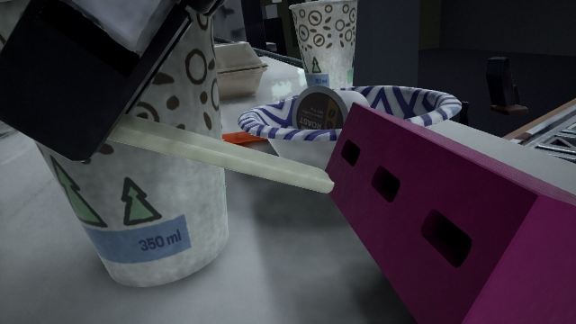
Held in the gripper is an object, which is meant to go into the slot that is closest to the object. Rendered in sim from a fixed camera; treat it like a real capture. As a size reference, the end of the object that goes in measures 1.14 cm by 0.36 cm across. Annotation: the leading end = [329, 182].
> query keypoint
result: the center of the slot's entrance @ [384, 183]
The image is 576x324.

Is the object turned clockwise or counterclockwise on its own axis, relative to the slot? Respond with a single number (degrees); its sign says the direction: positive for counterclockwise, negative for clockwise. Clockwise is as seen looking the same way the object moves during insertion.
-1
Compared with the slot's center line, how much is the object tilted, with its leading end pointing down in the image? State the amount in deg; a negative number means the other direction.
-1
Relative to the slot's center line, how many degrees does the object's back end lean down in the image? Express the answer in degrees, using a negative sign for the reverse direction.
+1
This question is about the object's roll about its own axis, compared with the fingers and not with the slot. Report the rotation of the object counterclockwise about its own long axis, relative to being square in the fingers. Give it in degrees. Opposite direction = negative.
0
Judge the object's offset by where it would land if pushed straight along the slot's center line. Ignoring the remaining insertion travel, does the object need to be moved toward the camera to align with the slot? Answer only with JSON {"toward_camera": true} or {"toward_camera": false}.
{"toward_camera": false}
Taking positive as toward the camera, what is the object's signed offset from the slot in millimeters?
+0.8 mm
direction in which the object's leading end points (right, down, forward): [0.93, 0.26, 0.28]
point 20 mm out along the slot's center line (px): [323, 165]
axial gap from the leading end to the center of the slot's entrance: 17.2 mm
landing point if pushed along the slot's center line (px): [382, 197]
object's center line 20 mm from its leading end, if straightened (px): [260, 162]
